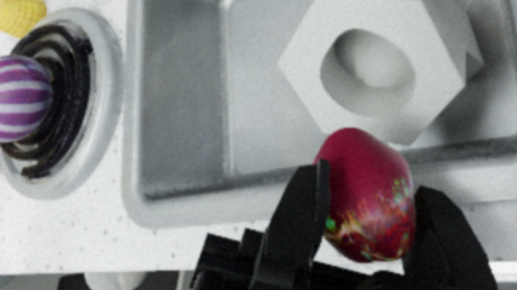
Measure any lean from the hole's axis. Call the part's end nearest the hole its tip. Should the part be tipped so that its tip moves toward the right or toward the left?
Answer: Its tip should move toward the right.

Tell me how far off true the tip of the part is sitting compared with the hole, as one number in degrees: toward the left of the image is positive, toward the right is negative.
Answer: 12°

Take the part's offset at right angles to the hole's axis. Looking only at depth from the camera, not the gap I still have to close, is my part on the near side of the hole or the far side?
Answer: It's on the far side.

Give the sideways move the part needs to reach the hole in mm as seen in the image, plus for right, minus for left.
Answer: -9.7 mm

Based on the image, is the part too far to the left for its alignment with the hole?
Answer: No

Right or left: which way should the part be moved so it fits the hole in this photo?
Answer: left

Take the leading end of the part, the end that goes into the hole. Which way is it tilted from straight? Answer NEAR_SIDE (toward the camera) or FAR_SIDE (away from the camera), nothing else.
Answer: FAR_SIDE
